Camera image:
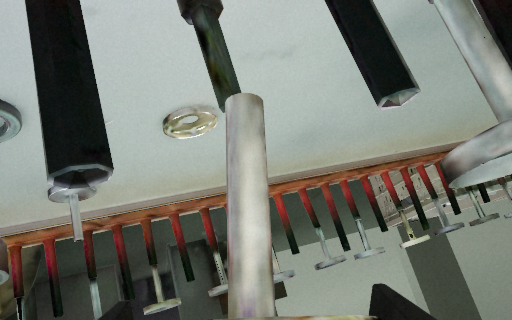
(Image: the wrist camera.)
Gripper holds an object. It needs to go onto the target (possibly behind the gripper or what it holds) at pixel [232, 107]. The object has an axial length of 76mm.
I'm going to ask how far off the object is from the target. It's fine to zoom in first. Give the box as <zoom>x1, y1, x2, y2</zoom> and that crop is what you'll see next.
<zoom>180, 40, 340, 200</zoom>
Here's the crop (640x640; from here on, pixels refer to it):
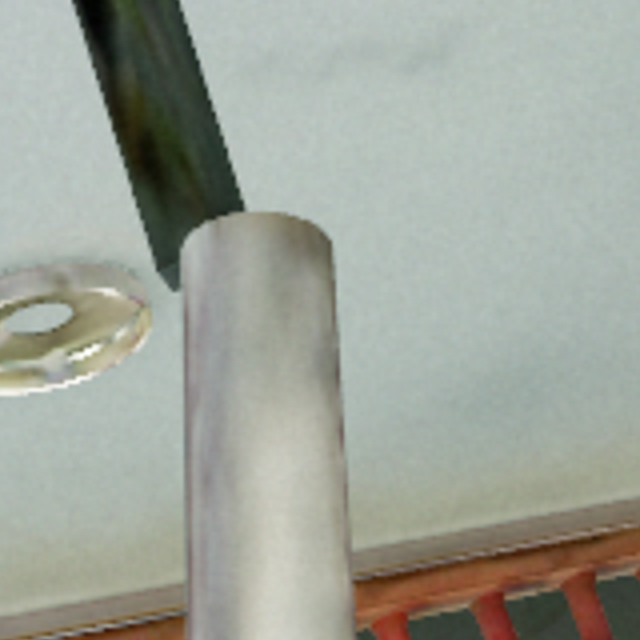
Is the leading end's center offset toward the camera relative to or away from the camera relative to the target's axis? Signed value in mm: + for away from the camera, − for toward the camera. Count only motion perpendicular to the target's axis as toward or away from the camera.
-5.7
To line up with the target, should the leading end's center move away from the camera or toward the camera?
away
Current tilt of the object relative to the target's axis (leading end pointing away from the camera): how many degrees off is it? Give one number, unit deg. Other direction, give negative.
6
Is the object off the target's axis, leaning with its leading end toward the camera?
no
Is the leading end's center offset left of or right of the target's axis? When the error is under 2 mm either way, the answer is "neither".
right
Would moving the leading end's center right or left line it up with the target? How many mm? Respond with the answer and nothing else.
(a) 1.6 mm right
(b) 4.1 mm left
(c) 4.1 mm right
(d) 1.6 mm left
b
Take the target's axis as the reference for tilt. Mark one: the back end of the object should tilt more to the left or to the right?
right
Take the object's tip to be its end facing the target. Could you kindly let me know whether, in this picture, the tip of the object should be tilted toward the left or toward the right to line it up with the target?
The tip should be tilted toward the left.
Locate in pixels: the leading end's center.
(257, 253)
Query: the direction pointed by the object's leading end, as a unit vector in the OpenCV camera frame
[-0.04, -0.91, 0.41]
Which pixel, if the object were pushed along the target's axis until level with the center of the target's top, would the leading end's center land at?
(249, 228)
